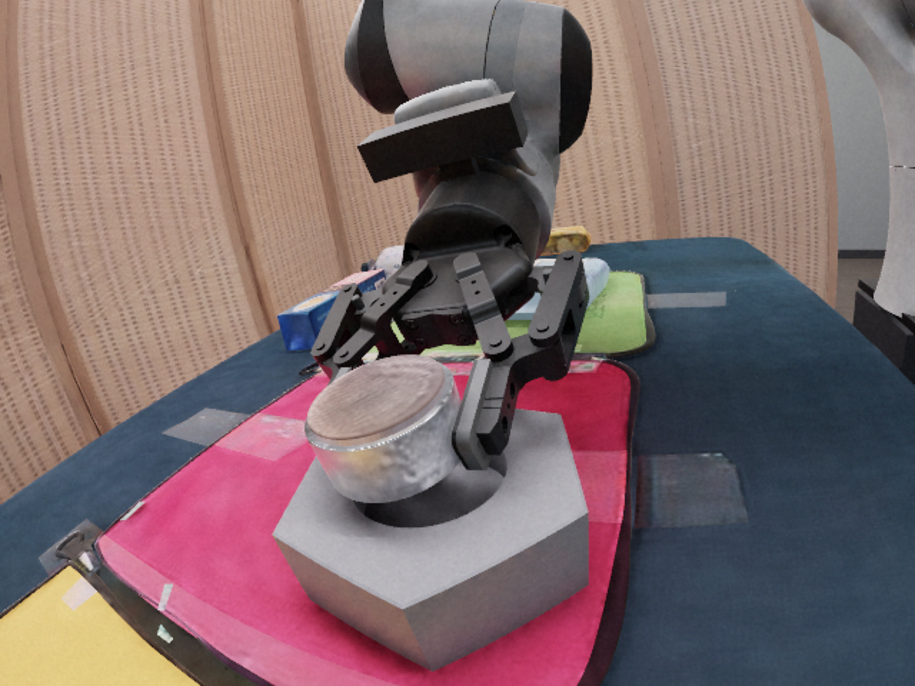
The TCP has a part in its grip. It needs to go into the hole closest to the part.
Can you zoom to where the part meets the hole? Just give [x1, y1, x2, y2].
[230, 280, 560, 610]
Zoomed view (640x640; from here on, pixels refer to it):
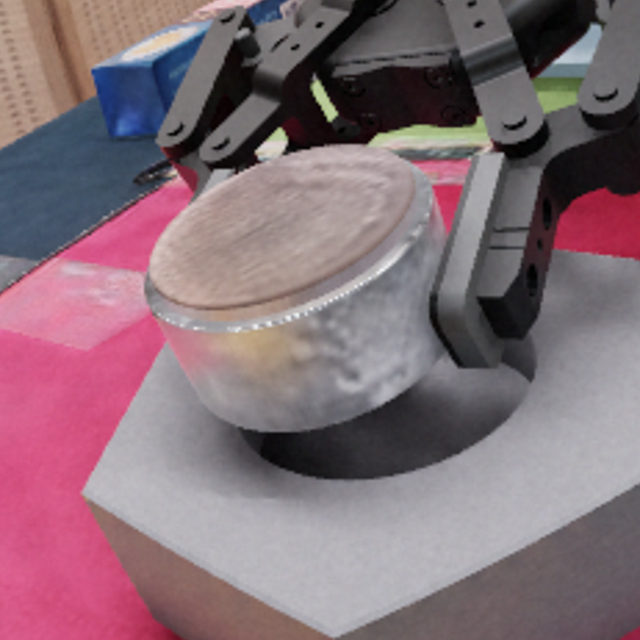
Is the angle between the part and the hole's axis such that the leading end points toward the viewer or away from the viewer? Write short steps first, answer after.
If it were straight, the part would be seen about 59° from end-on
It's seen about 55° from end-on
Its tail end leans 59 - 55 = 4° toward the viewer, so its leading end points away from the viewer
So: Away
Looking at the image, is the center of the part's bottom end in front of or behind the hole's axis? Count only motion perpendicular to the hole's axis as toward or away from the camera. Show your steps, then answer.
Leading end at (326, 329), hole at (383, 374)
Gap along the axis ≈ 11.7 mm
Pushed straight in, it lands at (340, 375)
Its miss has a component of 10.0 px away from the viewer
Scale that way ≈ 2.73 px/mm
Offset = 10.0 / 2.73 = 3.7 mm
So: Behind
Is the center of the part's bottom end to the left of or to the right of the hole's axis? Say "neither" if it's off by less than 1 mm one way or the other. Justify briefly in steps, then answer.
Leading end at (326, 329), hole at (383, 374)
Gap along the axis ≈ 11.7 mm
Pushed straight in, it lands at (340, 375)
Its miss has a component of 41.4 px to the left
Scale that way ≈ 4.83 px/mm
Offset = 41.4 / 4.83 = 8.6 mm
So: Left
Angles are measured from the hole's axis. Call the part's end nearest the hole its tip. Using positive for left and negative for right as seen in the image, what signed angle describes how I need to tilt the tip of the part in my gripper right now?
6°
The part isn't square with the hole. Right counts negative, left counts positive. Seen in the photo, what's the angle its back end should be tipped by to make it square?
-6°
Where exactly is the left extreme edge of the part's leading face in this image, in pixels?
(194, 376)
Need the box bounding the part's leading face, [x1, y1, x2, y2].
[194, 244, 466, 434]
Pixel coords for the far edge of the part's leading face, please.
(309, 259)
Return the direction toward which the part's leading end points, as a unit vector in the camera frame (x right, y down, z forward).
[0.27, 0.87, 0.41]
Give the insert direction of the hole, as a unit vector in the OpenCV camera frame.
[0.18, 0.93, 0.33]
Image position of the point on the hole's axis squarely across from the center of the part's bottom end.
(370, 327)
